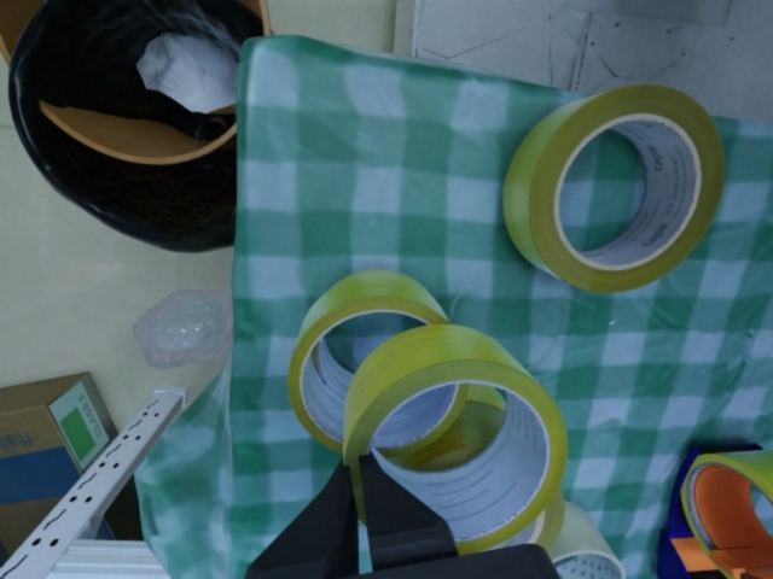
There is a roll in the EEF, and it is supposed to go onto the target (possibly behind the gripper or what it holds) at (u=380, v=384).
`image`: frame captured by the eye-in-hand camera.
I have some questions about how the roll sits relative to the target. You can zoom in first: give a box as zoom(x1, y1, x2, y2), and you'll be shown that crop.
zoom(260, 159, 680, 579)
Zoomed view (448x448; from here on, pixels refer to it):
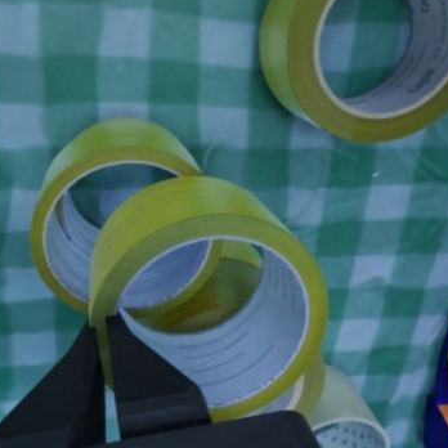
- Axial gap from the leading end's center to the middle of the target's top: 2.5 mm
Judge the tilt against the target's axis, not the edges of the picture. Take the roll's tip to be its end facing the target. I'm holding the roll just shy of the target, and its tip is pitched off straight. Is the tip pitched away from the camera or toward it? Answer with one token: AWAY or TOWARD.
AWAY
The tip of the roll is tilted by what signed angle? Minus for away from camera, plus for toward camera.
-3°
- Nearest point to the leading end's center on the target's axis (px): x=129, y=243
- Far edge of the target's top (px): x=150, y=317
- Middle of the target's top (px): x=129, y=240
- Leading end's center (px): x=187, y=267
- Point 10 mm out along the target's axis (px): x=130, y=252
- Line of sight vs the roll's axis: 34°
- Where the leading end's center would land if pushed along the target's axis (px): x=186, y=264
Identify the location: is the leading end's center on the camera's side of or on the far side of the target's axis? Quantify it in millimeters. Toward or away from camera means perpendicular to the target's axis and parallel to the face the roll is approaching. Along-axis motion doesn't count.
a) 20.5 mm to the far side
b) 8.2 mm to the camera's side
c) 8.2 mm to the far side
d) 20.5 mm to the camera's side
a
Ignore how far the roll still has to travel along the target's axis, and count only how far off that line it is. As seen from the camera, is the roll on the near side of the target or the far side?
far
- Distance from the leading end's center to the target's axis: 31.2 mm
